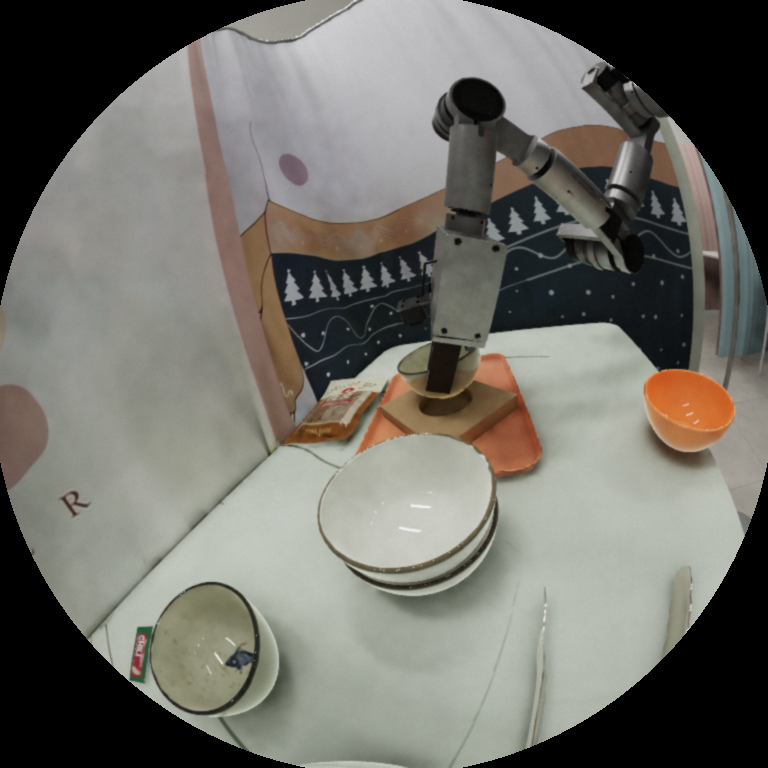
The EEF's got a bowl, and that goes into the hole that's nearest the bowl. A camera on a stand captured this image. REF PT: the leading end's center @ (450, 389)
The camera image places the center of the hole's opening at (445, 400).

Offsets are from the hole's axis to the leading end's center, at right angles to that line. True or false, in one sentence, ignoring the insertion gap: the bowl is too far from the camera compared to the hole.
True, it is too far from the camera.
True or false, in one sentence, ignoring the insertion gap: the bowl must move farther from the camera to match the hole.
False, it must not move farther from the camera.
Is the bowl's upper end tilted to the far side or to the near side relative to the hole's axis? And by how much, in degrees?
1° to the far side
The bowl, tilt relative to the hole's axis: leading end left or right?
right
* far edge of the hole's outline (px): (442, 388)
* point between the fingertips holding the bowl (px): (437, 384)
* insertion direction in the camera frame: [0.31, 0.87, 0.38]
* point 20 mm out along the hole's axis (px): (442, 387)
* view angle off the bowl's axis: 64°
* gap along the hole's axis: 7.4 mm
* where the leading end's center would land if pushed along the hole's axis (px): (451, 394)
